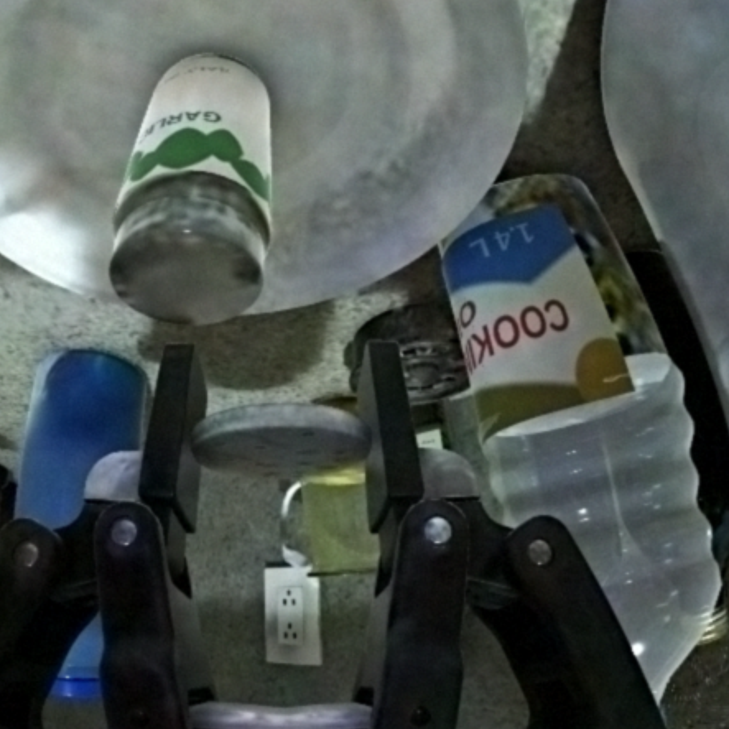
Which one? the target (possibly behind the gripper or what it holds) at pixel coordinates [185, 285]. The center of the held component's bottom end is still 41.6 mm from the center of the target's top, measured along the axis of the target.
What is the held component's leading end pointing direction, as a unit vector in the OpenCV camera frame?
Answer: [-0.01, -0.91, 0.41]
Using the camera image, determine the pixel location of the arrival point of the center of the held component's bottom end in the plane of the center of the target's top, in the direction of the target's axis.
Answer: (276, 282)
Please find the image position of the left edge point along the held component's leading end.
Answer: (190, 433)
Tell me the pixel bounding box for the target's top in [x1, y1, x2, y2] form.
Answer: [108, 230, 263, 326]
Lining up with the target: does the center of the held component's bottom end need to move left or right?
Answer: left
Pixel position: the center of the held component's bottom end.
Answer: (280, 436)
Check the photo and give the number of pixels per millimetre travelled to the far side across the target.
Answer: 2.3
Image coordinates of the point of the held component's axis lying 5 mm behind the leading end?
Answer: (281, 458)
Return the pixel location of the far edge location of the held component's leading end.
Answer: (271, 461)
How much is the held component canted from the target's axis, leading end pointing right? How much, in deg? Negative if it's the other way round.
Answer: 1
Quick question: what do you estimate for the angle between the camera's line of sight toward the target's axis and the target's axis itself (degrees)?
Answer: 52°
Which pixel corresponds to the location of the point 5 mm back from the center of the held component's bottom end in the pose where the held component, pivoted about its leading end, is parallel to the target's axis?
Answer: (281, 458)
